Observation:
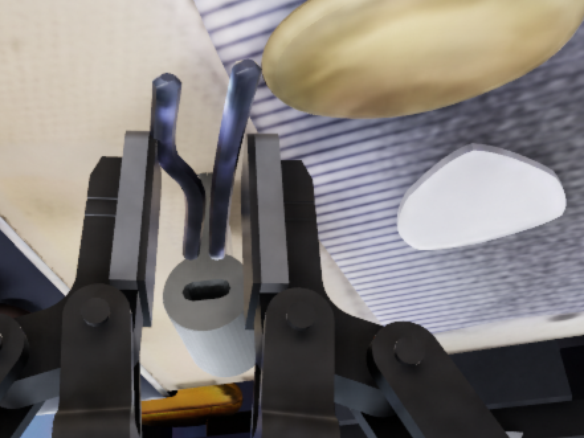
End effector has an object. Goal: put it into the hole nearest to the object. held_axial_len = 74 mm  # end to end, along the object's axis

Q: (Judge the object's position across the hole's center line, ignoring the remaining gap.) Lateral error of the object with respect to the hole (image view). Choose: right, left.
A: Right
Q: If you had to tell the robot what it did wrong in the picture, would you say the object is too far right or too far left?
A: I'd say it's too far right.
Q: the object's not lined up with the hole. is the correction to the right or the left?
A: to the left
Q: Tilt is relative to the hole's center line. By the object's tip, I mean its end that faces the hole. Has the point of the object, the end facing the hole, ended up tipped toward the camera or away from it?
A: Away from it
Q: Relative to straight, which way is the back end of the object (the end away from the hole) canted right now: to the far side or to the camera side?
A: Camera side
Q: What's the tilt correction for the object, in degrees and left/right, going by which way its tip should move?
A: 13.0° right
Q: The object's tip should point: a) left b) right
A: b
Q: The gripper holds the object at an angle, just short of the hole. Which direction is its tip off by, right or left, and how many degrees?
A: Left, 13.0 degrees
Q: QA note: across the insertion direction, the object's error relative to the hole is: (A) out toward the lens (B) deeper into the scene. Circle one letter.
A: B
